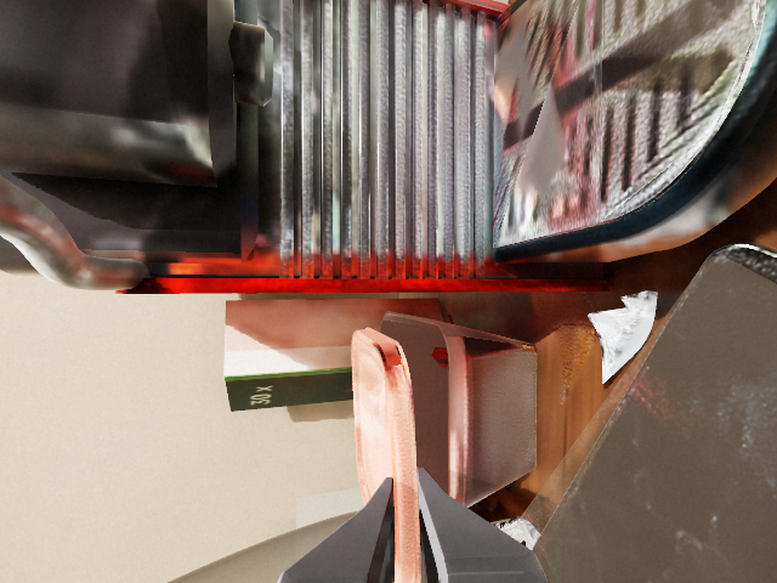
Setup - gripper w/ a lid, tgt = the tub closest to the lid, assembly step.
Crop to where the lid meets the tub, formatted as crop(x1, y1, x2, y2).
crop(260, 193, 650, 583)
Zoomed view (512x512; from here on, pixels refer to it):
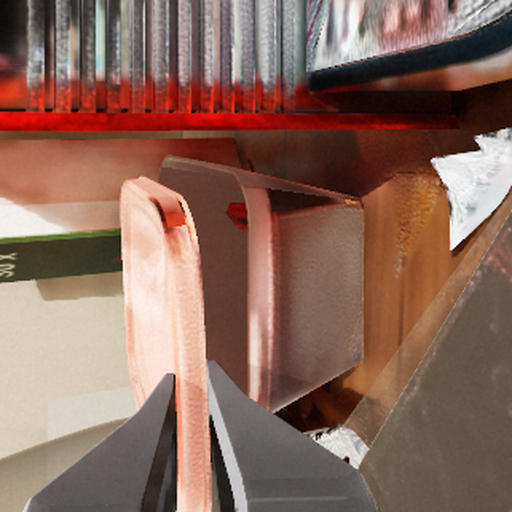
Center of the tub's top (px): [193, 273]
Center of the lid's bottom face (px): [165, 317]
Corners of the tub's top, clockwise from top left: [157, 152], [250, 169], [250, 458], [157, 339]
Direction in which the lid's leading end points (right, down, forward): [0.97, -0.05, 0.23]
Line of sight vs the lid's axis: 79 deg
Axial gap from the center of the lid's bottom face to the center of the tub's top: 17.5 mm
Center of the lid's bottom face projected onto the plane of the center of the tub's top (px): [206, 311]
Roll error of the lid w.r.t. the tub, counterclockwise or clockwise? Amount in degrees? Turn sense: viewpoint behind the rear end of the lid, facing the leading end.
Counterclockwise, 1 deg
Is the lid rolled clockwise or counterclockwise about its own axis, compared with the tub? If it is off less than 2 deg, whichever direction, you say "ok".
ok
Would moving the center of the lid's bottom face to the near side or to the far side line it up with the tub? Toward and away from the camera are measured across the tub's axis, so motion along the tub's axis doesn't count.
Far side
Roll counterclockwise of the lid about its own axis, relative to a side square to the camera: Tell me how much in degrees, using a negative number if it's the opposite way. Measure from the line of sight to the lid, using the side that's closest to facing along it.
-21
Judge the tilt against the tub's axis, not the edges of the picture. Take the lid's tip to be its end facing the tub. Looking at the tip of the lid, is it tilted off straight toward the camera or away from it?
Toward
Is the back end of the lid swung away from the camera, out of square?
Yes
